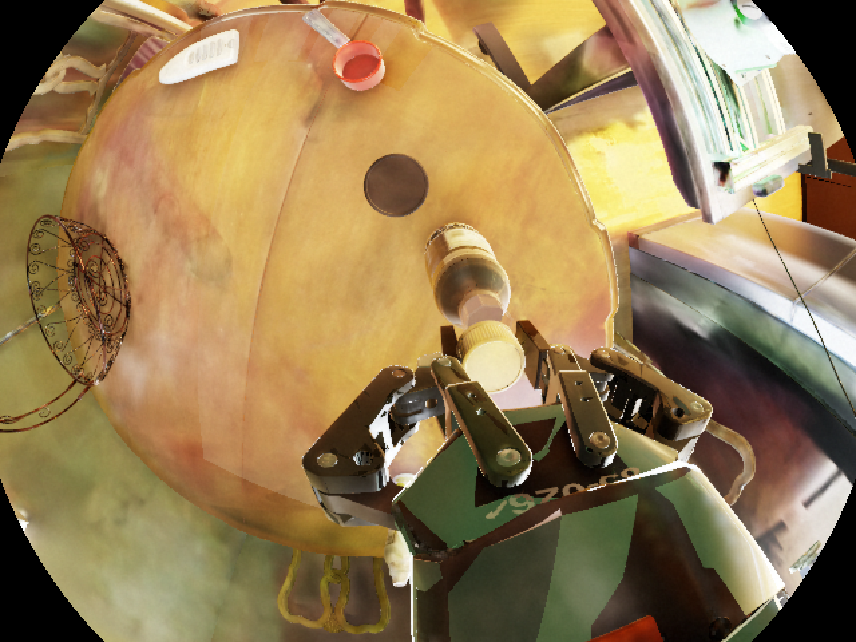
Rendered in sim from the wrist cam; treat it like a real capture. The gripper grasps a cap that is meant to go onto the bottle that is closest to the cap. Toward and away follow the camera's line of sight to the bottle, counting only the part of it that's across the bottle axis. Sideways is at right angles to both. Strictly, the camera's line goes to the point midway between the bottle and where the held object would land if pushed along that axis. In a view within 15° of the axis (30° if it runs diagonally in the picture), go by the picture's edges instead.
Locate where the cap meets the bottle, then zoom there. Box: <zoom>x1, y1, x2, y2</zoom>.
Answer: <zoom>420, 280, 560, 420</zoom>
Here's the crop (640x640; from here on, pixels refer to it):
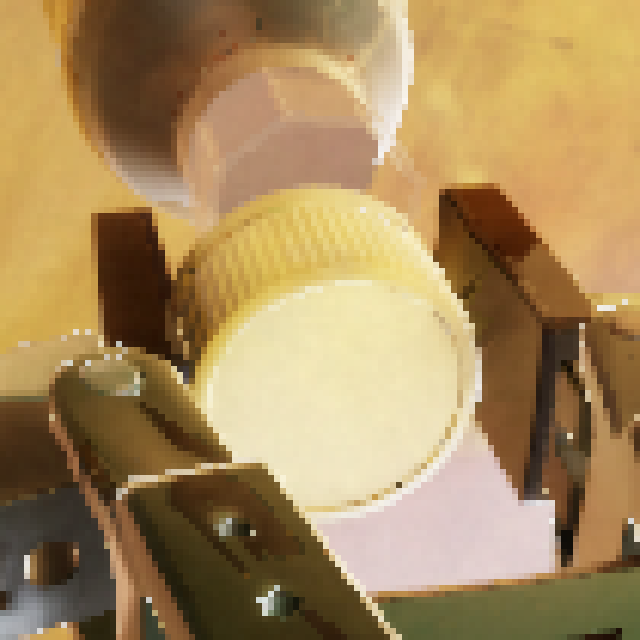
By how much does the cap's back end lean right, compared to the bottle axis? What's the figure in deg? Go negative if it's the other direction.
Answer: 1
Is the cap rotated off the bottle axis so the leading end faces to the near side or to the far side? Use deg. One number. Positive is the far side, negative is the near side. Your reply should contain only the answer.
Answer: 1
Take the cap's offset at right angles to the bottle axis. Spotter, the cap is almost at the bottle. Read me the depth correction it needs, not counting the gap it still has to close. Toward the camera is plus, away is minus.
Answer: +8 mm
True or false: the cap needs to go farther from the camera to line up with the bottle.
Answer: False
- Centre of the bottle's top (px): (313, 215)
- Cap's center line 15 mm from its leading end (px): (329, 382)
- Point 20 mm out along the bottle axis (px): (348, 294)
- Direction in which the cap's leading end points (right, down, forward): [-0.03, -0.39, 0.92]
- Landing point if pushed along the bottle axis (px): (290, 284)
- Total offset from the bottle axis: 10 mm
